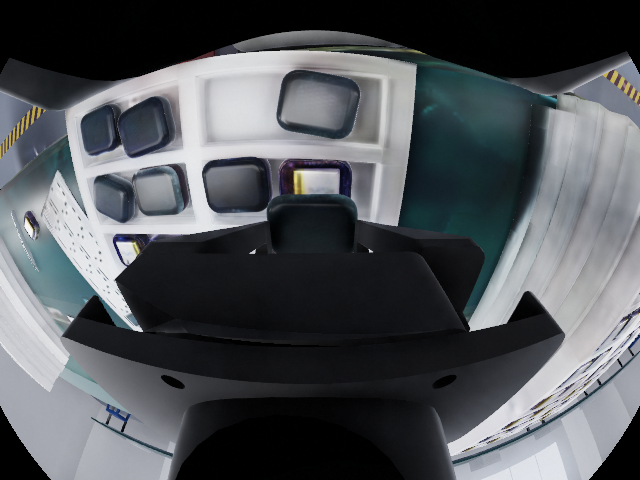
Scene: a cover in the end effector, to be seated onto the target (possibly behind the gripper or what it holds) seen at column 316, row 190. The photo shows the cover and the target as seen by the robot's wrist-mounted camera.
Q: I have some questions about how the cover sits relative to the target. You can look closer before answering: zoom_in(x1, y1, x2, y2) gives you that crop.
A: zoom_in(240, 140, 390, 290)
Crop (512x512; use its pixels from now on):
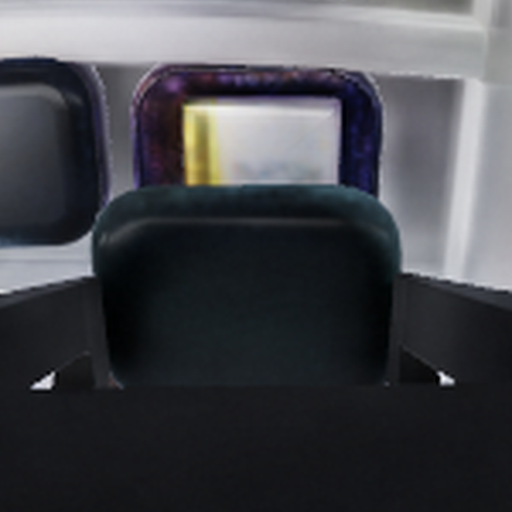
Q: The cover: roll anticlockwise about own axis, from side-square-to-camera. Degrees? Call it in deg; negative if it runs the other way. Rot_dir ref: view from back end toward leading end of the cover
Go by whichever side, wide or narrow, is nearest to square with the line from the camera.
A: +9
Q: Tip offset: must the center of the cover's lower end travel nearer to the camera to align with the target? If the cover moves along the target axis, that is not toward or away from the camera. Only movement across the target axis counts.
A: yes
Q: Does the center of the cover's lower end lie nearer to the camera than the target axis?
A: no
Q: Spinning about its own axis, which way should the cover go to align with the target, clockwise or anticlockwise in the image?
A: It should go clockwise.
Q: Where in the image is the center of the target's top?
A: (260, 170)
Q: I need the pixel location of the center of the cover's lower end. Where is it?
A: (246, 303)
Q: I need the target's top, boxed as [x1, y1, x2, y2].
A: [180, 100, 342, 238]
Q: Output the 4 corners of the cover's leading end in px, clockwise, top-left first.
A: (82, 187), (405, 184), (392, 407), (112, 405)
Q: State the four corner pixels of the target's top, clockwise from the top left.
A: (180, 100), (342, 103), (336, 238), (184, 235)
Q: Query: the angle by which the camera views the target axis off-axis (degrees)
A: 20 degrees
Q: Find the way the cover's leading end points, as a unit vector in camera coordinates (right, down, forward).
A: [0.04, -0.52, 0.85]
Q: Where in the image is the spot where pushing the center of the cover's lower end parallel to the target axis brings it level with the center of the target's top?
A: (254, 212)
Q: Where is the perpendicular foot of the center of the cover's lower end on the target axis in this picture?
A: (253, 252)
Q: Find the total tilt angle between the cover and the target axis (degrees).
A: 2 degrees
